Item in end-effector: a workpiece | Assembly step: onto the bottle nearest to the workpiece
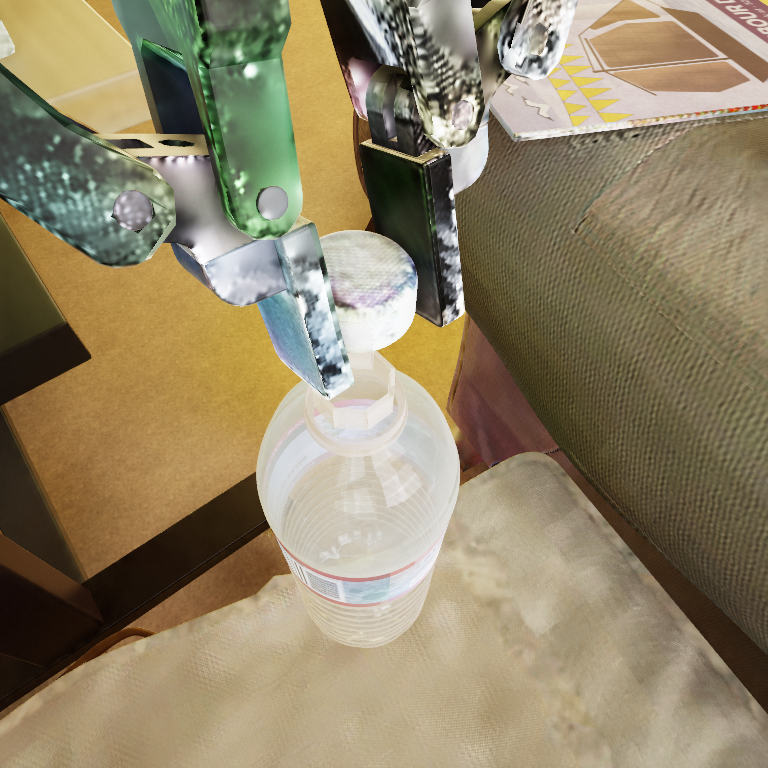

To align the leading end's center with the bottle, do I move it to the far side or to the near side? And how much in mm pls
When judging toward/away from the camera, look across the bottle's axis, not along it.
near side, 4.2 mm
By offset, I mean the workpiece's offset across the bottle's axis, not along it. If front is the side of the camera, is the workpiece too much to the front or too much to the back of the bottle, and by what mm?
Too much to the back, 4.2 mm.
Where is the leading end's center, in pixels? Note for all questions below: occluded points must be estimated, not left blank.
(354, 305)
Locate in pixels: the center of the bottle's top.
(354, 379)
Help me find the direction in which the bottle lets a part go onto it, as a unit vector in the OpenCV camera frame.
[-0.01, 0.56, 0.83]
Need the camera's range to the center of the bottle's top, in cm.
14.6 cm
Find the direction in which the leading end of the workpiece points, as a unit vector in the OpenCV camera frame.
[-0.04, 0.55, 0.83]
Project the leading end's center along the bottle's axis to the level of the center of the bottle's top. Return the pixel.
(357, 365)
